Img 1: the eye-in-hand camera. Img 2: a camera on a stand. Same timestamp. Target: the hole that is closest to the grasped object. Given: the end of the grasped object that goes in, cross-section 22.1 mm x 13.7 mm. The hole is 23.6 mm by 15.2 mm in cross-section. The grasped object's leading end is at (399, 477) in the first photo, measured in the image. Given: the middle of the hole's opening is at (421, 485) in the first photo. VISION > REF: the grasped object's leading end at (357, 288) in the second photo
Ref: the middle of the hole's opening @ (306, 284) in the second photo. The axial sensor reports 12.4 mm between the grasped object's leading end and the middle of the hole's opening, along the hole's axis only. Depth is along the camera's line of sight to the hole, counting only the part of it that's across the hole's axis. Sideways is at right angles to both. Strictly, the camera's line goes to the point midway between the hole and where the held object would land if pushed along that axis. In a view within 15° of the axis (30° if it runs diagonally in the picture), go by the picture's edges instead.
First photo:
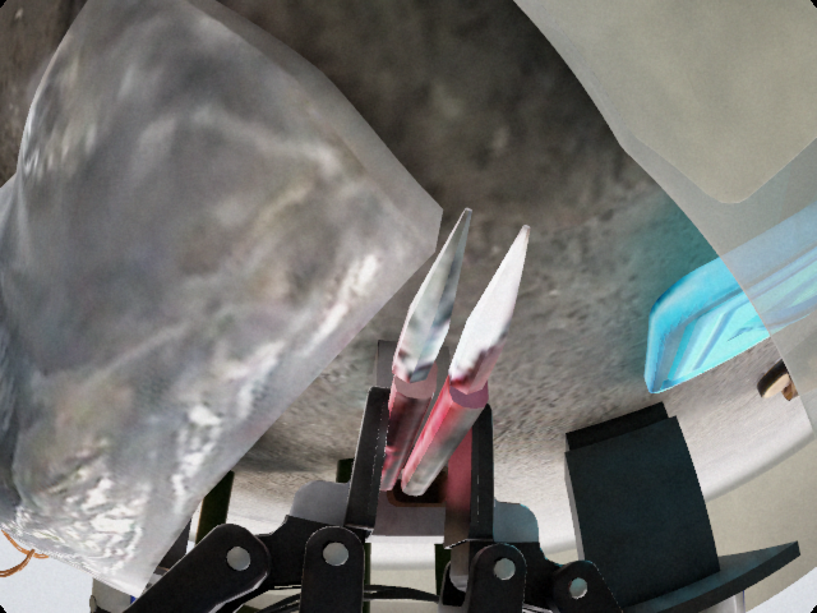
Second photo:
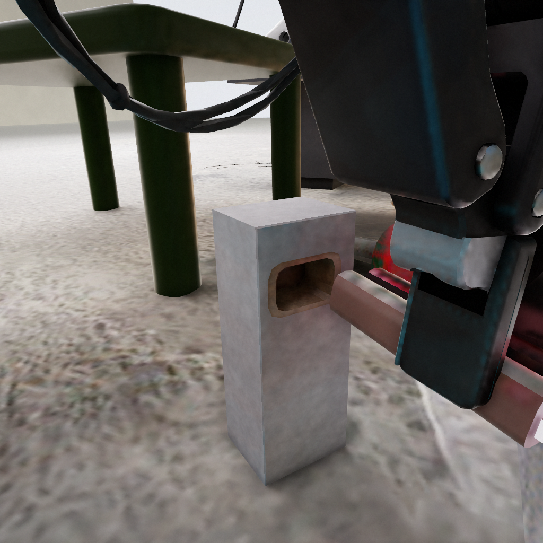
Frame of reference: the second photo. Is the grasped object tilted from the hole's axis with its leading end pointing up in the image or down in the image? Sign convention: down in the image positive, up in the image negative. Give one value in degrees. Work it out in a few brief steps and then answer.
Leading end at (357, 288)
50 mm back along its center line: (501, 375)
If it were straight, that would be at (506, 359)
The difference has a component of 17.1 px down in the image
At about 4.39 px/mm, that's 17.1 / 4.39 = 3.9 mm
Its tail end leans asin(3.9 / 50) = 4° that way, so its leading end points up in the image
Answer: -4

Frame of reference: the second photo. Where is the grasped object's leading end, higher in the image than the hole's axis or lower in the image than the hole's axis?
higher

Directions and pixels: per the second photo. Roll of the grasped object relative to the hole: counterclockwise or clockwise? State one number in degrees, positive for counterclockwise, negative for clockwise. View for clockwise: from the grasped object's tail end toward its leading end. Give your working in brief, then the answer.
Across its leading end, its midline runs from (353, 308) to (362, 269)
Matched to the hole, that would run from (355, 307) to (360, 269)
So it's rolled about 7° clockwise
Answer: -7

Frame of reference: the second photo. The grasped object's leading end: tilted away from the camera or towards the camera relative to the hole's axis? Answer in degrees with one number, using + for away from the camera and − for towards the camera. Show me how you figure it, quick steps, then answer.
If it were straight, the grasped object would be seen about 47° from end-on
It's seen about 49° from end-on
Its tail end leans 49 - 47 = 2° away from the camera, so its leading end points towards the camera
Answer: -2

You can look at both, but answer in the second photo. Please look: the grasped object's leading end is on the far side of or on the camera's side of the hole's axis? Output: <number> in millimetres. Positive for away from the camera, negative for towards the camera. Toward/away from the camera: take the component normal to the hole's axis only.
9.5

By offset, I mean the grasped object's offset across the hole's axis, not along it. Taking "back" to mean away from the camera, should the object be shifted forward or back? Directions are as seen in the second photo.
forward

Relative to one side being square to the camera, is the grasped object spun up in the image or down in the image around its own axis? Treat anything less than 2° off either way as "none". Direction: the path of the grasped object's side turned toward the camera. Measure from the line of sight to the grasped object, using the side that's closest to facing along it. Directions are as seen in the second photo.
down
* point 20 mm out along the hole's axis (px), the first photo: (433, 472)
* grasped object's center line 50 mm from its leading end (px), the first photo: (430, 409)
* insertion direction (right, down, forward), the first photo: [-0.18, 0.69, 0.70]
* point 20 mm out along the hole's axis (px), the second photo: (345, 305)
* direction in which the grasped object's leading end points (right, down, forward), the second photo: [-0.51, -0.37, 0.78]
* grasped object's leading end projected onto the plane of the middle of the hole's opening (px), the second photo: (333, 277)
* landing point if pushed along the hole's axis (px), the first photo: (394, 485)

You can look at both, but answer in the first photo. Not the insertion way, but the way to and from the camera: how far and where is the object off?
6.4 mm too close to the camera
